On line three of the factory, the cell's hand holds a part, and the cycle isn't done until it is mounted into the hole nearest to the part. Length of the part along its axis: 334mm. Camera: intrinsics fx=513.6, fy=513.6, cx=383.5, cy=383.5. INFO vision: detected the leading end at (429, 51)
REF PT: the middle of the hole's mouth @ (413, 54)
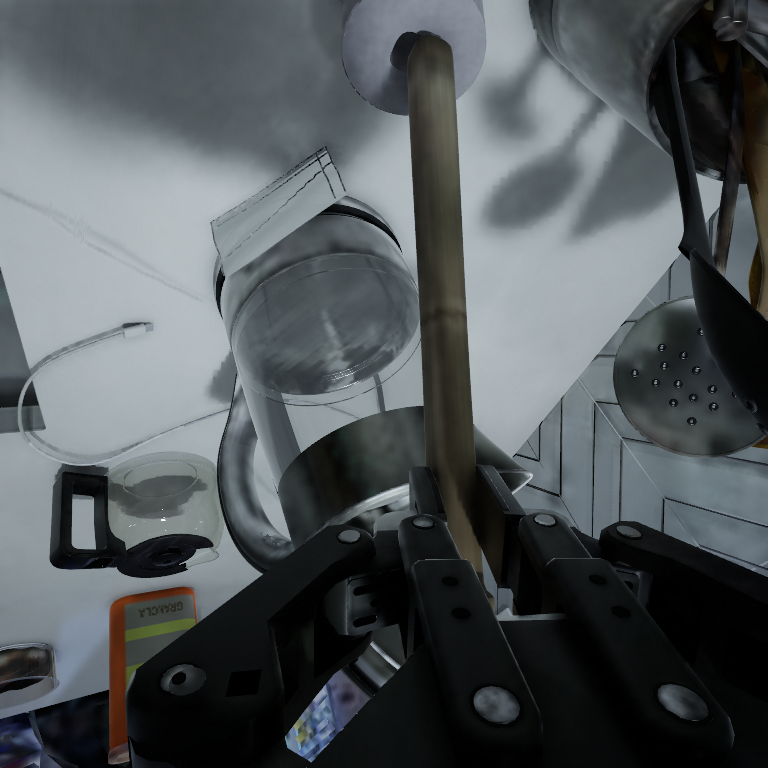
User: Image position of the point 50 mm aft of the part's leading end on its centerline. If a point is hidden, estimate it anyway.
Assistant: (433, 134)
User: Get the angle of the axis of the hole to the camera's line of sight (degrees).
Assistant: 35°
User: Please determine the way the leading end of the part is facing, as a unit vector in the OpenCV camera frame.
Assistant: [0.00, -0.94, 0.35]
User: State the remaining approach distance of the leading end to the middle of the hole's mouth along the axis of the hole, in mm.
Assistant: 3.8 mm
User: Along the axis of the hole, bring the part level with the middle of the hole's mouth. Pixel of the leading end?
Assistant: (429, 45)
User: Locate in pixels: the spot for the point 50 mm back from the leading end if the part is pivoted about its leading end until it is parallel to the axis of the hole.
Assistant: (433, 132)
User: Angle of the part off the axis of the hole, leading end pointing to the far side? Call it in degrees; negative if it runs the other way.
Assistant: -1
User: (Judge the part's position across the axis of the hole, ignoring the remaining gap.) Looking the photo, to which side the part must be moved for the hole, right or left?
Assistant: Left
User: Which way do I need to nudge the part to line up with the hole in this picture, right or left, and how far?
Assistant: Left, 7.7 mm
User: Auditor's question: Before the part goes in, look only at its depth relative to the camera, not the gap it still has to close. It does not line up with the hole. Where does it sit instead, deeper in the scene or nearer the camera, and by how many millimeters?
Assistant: Nearer the camera, 3.5 mm
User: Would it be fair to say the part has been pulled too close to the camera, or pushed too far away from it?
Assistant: pulled
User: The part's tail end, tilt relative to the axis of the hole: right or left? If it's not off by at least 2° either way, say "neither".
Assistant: neither
